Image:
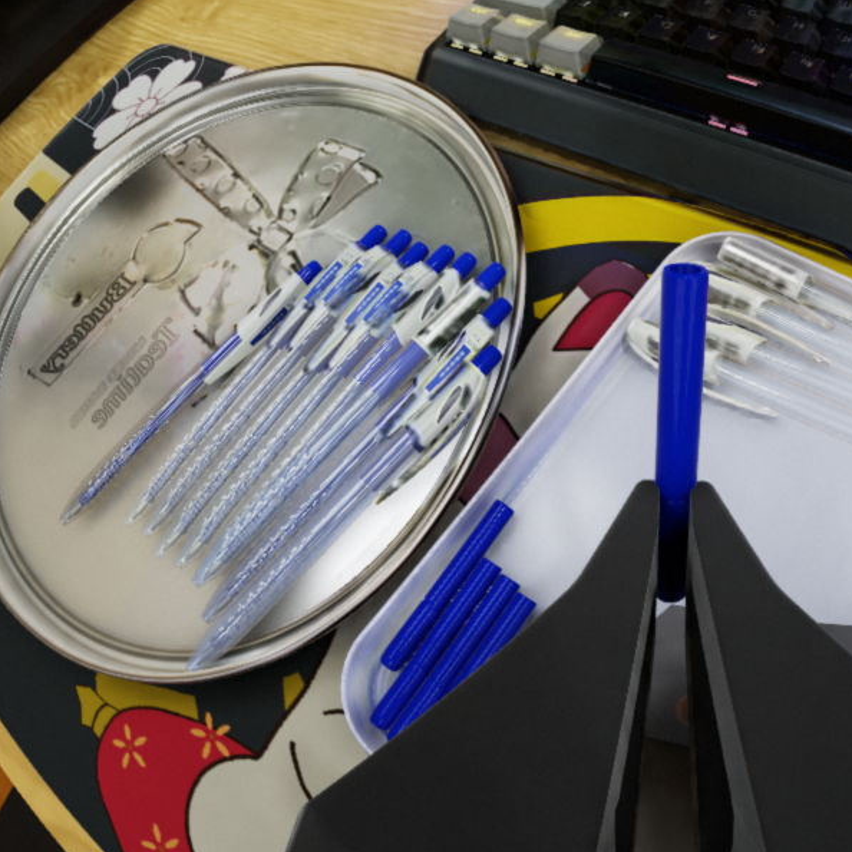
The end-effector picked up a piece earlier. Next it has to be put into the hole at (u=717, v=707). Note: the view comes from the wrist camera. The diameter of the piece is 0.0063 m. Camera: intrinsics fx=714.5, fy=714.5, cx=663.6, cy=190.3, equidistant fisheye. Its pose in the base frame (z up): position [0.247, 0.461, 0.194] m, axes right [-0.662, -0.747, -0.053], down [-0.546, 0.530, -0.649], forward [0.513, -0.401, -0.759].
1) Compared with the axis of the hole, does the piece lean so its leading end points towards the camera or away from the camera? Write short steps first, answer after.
If it were straight, the piece would be seen about 65° from end-on
It's seen about 47° from end-on
Its back end leans 65 - 47 = 18° towards the camera, so its leading end points away from the camera
So: away
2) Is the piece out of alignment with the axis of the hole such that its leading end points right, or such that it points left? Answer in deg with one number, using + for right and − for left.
-5
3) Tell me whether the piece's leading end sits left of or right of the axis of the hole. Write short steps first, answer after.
Leading end at [670, 594], hole at [717, 707]
Gap along the axis ≈ 19.0 mm
Pushed straight in, it lands at [676, 688]
Its miss has a component of 39.8 px left
Scale that way ≈ 6.09 px/mm
Offset = 39.8 / 6.09 = 6.5 mm
So: left
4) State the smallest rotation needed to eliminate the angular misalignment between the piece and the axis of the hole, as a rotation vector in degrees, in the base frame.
[9, 16, 5]
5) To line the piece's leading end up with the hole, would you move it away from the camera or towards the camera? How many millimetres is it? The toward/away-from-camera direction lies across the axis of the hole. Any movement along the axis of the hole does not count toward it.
towards, 7.1 mm
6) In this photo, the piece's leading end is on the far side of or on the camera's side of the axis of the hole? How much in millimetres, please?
far side, 7.1 mm
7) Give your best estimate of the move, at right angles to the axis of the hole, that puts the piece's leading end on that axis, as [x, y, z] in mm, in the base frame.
[-7.2, -2.7, 5.8]
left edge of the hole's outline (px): [679, 709]
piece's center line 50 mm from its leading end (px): [683, 312]
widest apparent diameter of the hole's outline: 76 px
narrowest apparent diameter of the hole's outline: 40 px
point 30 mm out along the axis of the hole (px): [709, 547]
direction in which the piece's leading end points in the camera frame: [-0.03, 0.98, 0.19]
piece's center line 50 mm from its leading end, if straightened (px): [650, 292]
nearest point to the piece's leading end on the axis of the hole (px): [712, 610]
